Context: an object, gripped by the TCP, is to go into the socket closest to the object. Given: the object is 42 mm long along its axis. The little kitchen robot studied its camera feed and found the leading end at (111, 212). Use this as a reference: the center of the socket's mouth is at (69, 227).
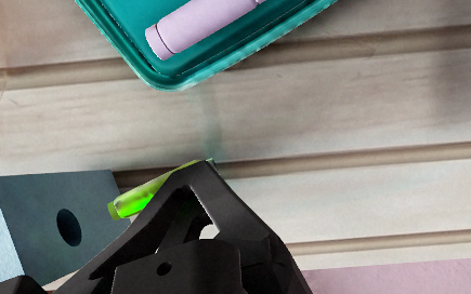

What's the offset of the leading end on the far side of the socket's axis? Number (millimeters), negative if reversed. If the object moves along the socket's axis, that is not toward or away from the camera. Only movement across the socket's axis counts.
6.3
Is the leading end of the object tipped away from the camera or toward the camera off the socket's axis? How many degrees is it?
Toward, 10°
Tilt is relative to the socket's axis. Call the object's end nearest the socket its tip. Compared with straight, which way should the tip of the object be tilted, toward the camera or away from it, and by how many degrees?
Away from the camera, 10°
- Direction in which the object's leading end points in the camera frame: [-0.92, 0.39, 0.09]
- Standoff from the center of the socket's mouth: 14.8 mm
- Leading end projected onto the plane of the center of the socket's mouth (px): (78, 225)
